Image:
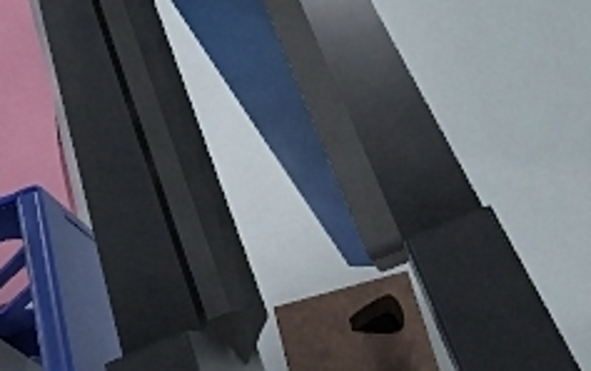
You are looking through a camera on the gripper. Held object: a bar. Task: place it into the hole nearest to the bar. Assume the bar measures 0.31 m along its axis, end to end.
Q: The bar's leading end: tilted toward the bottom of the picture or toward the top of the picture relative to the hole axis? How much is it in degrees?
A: 1.3 deg up
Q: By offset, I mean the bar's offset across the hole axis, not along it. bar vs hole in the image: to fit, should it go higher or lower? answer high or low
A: low
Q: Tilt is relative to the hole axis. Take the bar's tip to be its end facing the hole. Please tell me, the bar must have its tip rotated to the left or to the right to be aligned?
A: To the left.
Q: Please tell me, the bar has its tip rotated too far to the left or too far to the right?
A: Too far to the right.
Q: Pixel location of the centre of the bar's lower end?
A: [367, 256]
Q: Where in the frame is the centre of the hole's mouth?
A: [376, 317]
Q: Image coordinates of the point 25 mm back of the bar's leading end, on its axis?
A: [356, 235]
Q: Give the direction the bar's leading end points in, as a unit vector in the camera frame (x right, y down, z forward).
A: [0.22, 0.39, 0.89]
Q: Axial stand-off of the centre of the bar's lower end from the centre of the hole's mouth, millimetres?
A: Hard to tell from nearly end-on: probably 6 to 35 mm. A look from the side would help.
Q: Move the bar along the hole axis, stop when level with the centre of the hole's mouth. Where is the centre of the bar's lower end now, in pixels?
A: [369, 279]
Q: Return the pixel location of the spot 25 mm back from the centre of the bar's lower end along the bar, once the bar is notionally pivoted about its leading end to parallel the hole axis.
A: [366, 232]
